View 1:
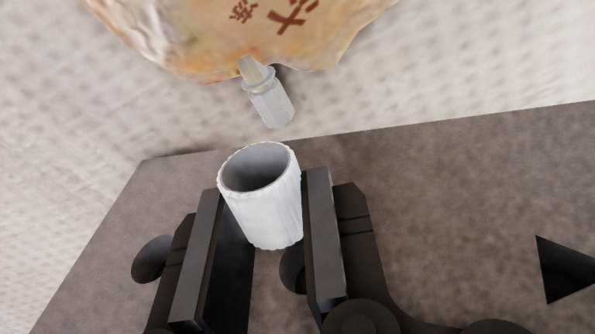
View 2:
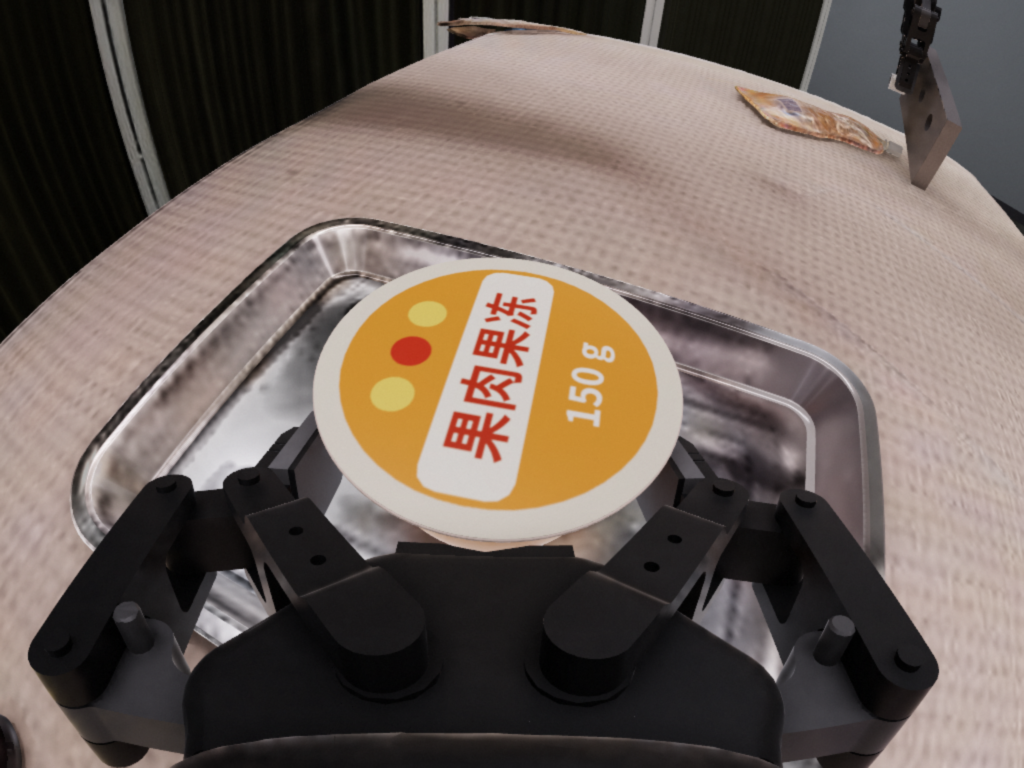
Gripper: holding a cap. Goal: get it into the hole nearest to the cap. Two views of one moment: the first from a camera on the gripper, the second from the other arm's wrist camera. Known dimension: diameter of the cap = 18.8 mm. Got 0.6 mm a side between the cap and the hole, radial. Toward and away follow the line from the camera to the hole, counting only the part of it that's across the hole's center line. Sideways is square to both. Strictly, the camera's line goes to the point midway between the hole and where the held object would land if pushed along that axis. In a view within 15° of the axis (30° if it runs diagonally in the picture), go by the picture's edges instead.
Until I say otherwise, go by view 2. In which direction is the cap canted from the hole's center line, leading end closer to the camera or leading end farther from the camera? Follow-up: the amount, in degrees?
8 deg closer
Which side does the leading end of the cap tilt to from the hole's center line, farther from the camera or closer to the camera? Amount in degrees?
8 deg closer
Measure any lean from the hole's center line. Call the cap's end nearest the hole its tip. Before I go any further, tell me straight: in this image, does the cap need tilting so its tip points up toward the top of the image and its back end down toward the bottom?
No
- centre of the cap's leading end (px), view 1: [281, 223]
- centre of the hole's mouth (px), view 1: [310, 261]
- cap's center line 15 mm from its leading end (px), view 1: [262, 183]
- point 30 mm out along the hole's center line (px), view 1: [264, 200]
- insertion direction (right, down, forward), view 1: [0.39, 0.65, 0.65]
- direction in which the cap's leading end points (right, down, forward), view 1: [0.26, 0.73, 0.64]
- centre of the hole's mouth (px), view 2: [922, 94]
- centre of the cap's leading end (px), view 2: [906, 87]
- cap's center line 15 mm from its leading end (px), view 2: [894, 82]
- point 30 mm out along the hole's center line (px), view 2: [898, 83]
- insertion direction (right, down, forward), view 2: [0.89, 0.37, -0.26]
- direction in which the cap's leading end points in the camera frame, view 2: [0.83, 0.41, -0.38]
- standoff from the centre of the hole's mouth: 2.0 cm
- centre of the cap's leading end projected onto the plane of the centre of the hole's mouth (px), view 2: [921, 95]
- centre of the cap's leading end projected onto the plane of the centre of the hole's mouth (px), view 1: [309, 261]
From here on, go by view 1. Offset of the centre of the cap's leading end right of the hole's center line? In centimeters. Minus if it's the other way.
0.0
